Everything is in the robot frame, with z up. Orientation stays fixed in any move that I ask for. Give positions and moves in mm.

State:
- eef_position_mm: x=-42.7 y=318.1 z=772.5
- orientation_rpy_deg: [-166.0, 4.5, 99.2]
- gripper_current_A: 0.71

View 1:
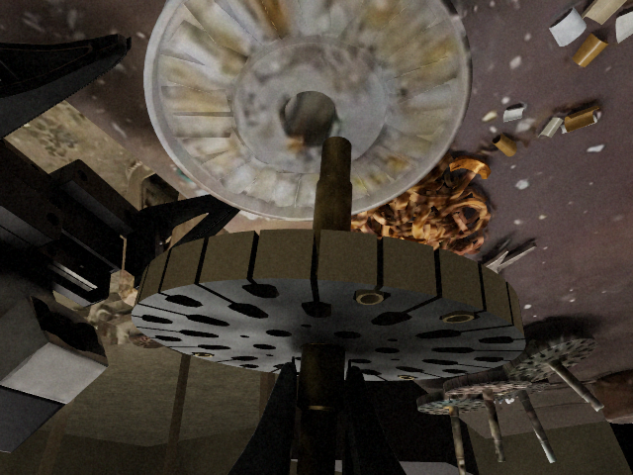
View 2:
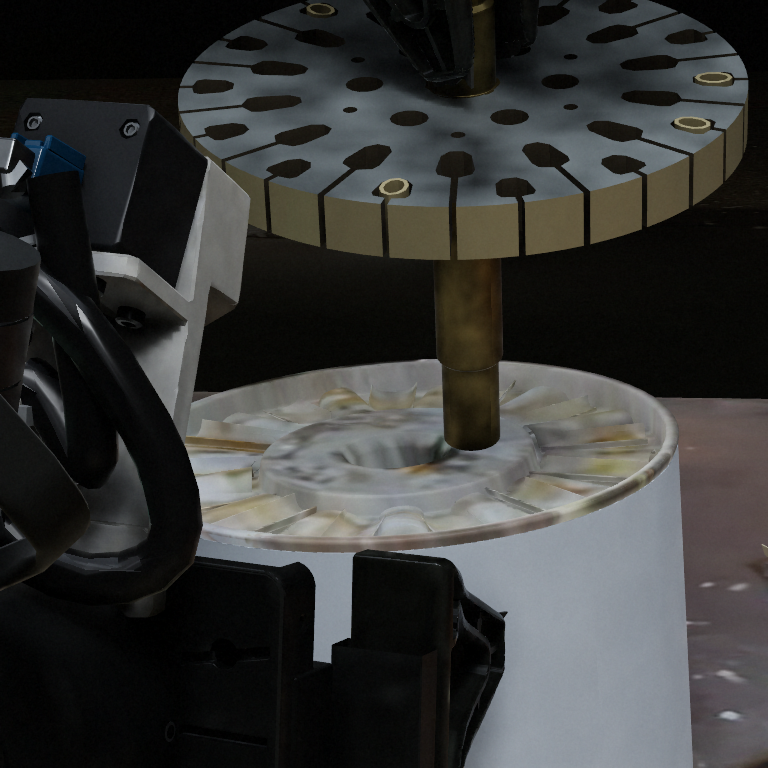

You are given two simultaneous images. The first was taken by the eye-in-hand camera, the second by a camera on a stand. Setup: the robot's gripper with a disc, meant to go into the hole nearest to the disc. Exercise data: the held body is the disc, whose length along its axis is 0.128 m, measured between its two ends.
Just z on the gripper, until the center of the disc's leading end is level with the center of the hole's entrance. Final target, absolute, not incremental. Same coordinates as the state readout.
x=-42.7 y=318.1 z=770.3
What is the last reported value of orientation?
[-166.0, 4.5, 99.2]
